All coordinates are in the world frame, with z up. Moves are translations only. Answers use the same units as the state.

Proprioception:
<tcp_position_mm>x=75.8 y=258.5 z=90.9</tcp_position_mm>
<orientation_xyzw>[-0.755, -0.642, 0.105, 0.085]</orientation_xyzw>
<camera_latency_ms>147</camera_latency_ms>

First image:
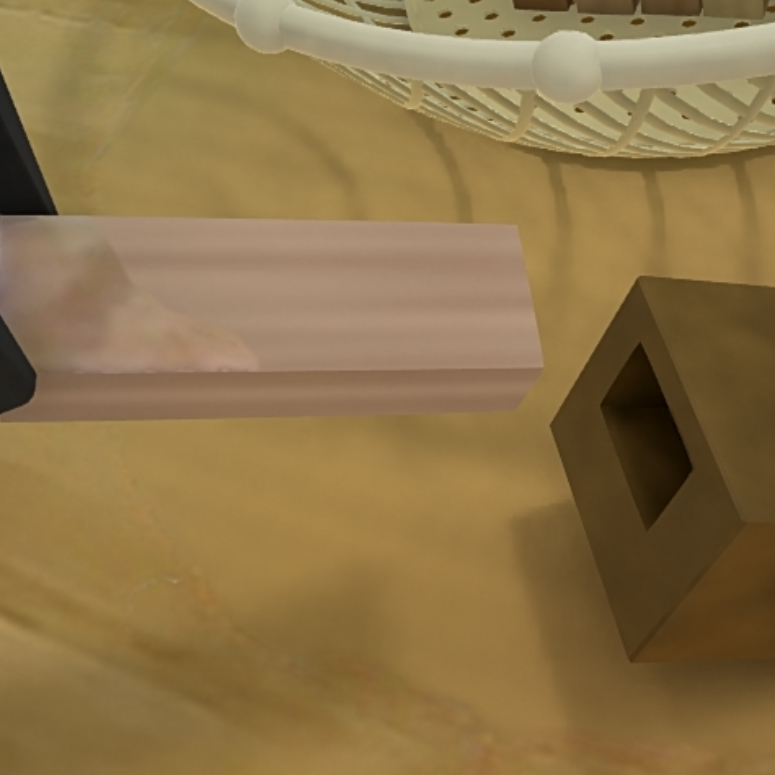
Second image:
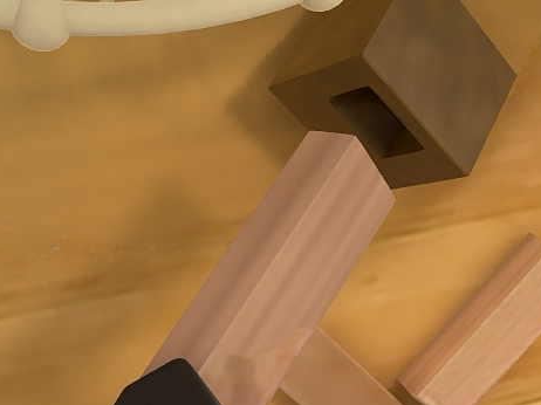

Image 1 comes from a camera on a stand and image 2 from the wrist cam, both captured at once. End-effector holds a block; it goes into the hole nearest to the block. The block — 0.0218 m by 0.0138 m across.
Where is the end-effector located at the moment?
x=75.8 y=258.5 z=90.9

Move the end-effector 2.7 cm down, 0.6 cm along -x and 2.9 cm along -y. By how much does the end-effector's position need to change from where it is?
x=-6.0 y=-29.0 z=-27.0
